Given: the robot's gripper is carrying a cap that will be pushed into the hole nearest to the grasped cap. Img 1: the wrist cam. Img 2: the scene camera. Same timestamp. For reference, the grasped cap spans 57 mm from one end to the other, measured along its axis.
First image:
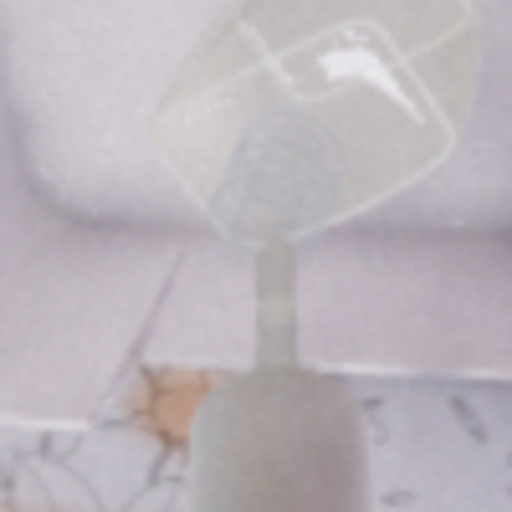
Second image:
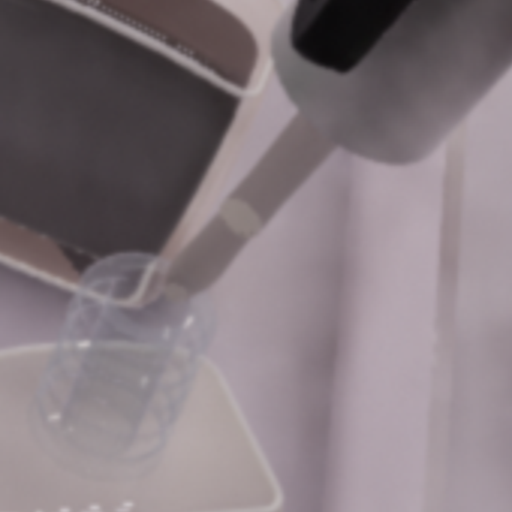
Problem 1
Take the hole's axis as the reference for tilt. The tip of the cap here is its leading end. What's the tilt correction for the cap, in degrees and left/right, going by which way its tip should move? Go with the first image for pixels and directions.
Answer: 13° right
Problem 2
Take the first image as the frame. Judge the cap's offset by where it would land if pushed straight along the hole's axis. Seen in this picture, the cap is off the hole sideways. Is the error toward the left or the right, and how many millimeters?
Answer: Toward the right, 1.6 mm
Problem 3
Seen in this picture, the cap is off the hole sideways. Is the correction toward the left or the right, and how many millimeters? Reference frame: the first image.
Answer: Toward the left, 1.6 mm
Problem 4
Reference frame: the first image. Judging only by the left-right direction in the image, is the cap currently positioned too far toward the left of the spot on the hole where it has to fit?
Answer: No
